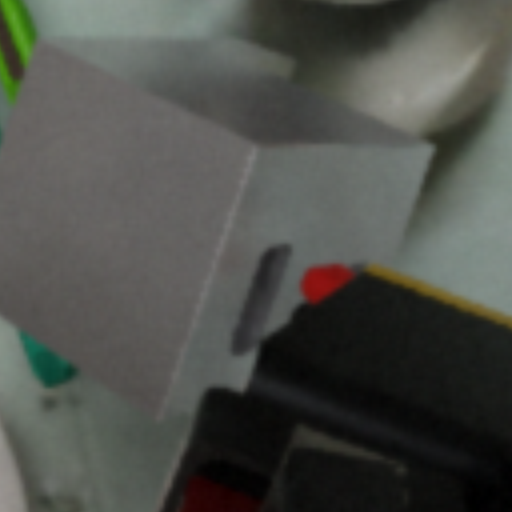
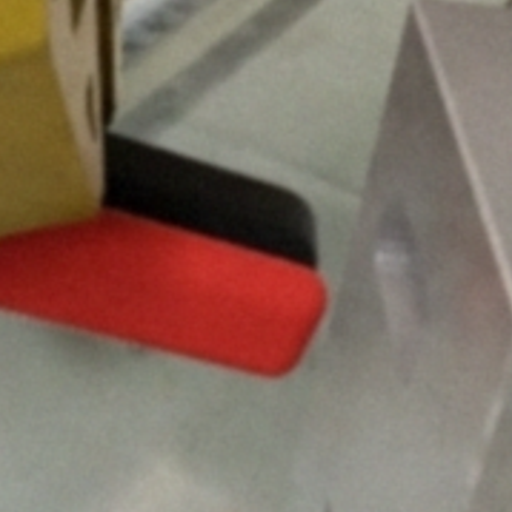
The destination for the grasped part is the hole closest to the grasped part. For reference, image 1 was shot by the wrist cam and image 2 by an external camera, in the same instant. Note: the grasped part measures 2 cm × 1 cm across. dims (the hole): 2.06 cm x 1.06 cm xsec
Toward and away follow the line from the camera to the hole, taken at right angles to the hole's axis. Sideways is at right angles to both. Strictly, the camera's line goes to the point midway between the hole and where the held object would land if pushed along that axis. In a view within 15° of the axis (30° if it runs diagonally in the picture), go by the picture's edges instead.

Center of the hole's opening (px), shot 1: (260, 300)
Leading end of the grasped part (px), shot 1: (302, 308)
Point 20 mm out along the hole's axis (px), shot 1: (357, 355)
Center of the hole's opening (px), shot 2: (399, 278)
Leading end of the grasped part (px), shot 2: (311, 288)
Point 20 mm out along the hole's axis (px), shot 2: (163, 270)
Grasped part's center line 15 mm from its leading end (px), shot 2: (133, 236)
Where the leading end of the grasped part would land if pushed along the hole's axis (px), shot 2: (406, 291)
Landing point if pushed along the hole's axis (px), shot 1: (263, 286)
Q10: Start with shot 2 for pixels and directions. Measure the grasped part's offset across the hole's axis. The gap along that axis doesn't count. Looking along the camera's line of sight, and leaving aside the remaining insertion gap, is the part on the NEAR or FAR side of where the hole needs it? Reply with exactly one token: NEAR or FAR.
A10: NEAR
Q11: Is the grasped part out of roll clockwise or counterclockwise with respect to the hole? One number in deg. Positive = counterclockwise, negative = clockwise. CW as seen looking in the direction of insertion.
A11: 6
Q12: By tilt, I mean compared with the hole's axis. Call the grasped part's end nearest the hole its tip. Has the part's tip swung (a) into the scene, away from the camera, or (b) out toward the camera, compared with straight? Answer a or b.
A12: a
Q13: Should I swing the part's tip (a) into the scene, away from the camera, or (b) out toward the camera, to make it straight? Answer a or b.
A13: b
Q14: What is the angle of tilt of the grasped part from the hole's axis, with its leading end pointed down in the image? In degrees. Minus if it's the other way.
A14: 15
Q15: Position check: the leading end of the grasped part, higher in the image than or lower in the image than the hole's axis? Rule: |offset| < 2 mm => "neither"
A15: neither
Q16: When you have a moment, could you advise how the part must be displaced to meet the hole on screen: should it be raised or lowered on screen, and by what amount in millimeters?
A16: Raised, 1.1 mm
